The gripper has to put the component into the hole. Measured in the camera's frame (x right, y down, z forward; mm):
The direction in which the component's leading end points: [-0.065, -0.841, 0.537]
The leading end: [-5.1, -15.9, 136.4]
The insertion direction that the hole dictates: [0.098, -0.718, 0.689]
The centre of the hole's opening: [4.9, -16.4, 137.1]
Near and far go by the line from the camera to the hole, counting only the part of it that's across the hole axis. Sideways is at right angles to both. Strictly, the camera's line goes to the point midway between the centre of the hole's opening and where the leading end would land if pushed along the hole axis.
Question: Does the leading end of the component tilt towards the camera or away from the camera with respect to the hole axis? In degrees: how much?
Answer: Towards, 10°
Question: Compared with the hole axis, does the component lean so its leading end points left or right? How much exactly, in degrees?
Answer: Left, 11°
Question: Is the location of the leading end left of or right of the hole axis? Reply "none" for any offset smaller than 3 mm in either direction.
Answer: Left
